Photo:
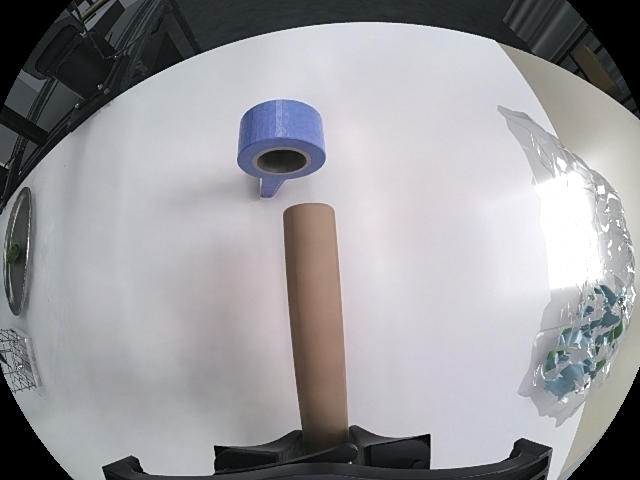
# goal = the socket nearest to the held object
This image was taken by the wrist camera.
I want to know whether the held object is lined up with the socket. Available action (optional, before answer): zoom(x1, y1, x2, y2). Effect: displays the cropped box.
zoom(120, 120, 480, 480)
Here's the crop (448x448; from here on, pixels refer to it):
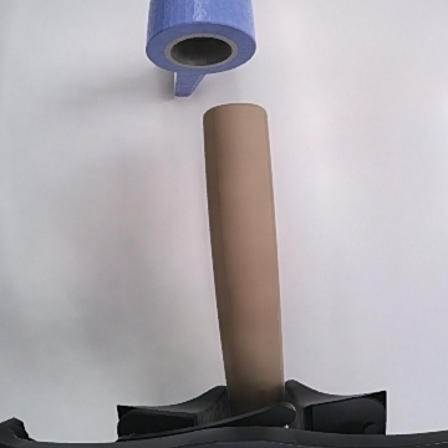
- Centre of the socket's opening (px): [201, 52]
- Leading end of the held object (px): [234, 110]
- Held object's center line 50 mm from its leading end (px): [243, 235]
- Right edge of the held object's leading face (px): [265, 108]
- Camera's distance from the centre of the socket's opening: 13.0 cm
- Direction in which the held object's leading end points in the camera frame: [-0.07, -0.99, 0.12]
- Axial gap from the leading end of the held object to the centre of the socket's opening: 27 mm
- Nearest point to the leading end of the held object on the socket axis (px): [202, 112]
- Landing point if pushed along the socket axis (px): [230, 50]
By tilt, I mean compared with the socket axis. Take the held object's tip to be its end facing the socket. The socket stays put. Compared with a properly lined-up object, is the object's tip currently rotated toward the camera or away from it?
The tip is rotated 2° toward the camera.
